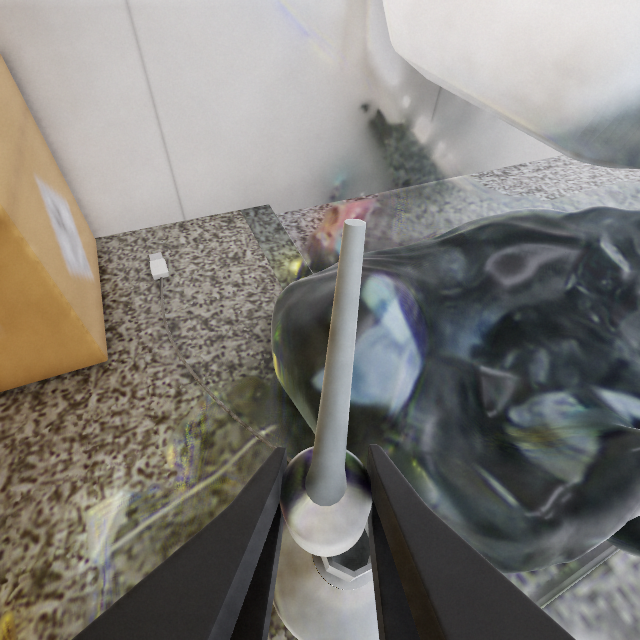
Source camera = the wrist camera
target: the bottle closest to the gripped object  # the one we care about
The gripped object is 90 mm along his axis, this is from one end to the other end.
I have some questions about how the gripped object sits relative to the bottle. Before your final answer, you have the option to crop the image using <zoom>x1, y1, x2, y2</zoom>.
<zoom>200, 420, 420, 640</zoom>
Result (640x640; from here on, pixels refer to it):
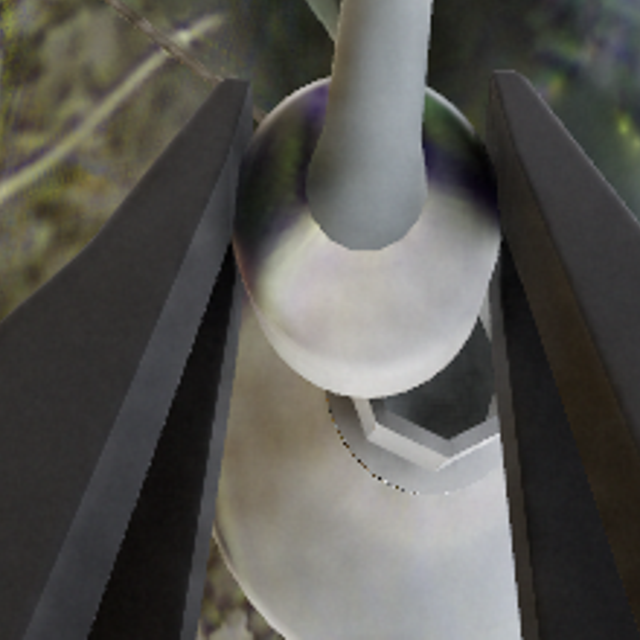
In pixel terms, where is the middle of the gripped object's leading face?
(366, 256)
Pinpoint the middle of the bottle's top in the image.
(442, 342)
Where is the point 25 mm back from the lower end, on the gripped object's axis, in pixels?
(366, 180)
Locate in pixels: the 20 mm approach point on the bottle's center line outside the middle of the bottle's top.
(469, 301)
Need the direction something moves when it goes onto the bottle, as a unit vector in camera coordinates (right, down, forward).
[-0.05, 0.64, 0.76]
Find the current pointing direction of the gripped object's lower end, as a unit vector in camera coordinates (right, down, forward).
[0.01, 0.66, 0.75]
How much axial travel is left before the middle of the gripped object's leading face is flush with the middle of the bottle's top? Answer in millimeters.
Unclear when looking along the axis: about 0 to 9 mm. A side view would settle it.
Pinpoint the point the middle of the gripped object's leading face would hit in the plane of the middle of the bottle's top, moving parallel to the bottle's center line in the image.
(362, 270)
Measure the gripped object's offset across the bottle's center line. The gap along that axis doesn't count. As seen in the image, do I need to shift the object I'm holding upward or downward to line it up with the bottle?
downward
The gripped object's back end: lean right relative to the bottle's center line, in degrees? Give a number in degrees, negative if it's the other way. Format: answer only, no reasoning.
-4
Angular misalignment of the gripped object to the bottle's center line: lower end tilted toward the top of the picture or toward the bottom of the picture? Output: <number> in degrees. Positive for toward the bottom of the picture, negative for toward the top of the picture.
1
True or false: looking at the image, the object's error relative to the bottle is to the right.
False
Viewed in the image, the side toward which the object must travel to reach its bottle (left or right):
Right
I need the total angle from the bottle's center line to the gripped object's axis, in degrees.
4
